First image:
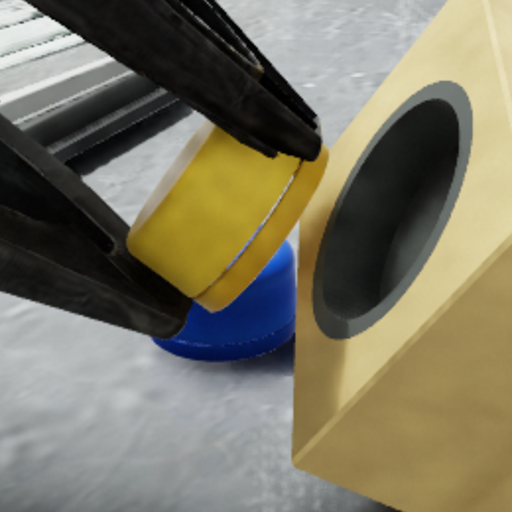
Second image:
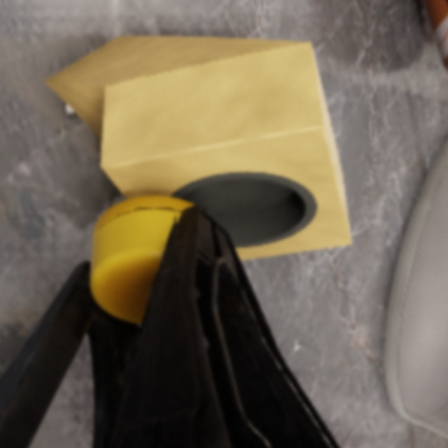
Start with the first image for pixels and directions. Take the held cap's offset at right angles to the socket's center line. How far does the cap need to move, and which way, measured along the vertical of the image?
10.2 mm toward the top

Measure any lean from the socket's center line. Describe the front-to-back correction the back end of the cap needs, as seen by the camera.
Leaning toward the camera

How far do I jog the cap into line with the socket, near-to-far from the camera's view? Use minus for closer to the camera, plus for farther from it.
-18.5 mm

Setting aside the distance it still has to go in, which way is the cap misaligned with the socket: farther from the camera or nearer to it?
Farther

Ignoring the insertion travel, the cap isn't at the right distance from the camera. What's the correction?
Bring it closer to the camera.

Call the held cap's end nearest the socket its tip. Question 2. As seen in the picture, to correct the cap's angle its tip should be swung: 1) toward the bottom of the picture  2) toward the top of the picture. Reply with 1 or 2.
2

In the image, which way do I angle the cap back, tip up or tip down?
Tip up
